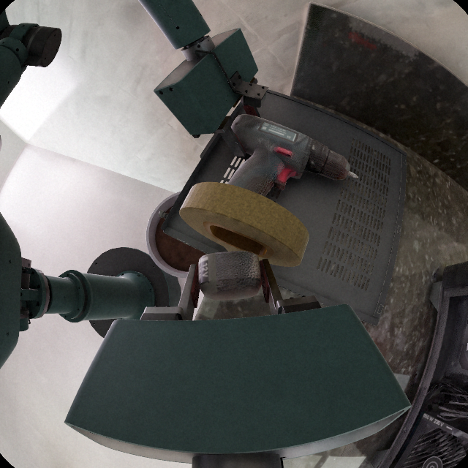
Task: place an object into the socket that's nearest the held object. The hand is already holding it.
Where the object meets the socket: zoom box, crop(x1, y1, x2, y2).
crop(190, 180, 310, 300)
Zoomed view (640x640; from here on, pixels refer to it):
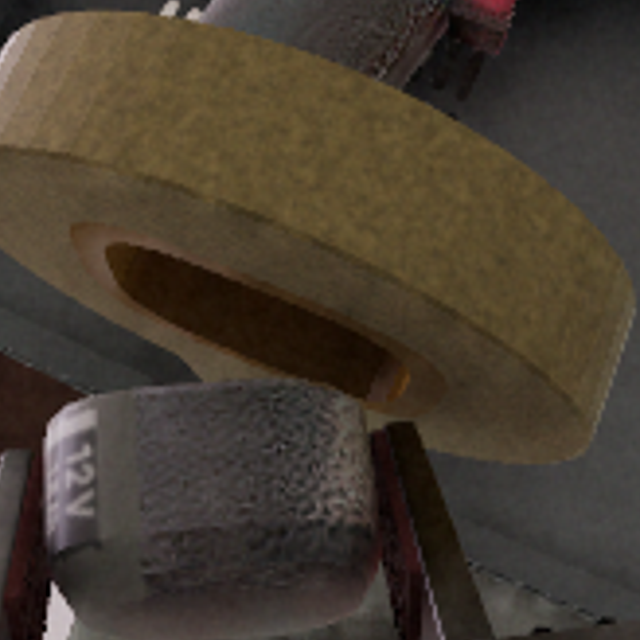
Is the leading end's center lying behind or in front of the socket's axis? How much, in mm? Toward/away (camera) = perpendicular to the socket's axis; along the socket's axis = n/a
Can't tell exactly from this view: probably between 6.0 mm in front and 8.0 mm behind. A closer look or another angle would help.
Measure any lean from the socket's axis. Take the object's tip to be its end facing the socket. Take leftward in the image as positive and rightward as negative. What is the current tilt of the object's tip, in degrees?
25°
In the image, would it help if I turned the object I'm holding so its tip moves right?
Yes
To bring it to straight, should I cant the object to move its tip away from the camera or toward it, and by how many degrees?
Tip toward the camera, 19°
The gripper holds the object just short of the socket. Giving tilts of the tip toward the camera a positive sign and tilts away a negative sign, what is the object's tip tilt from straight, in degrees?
-19°
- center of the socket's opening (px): (255, 328)
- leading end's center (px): (207, 441)
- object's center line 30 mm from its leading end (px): (219, 612)
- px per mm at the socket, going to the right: 5.8
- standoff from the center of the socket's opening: 21.4 mm
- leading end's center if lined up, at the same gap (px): (206, 441)
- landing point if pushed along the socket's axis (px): (256, 329)
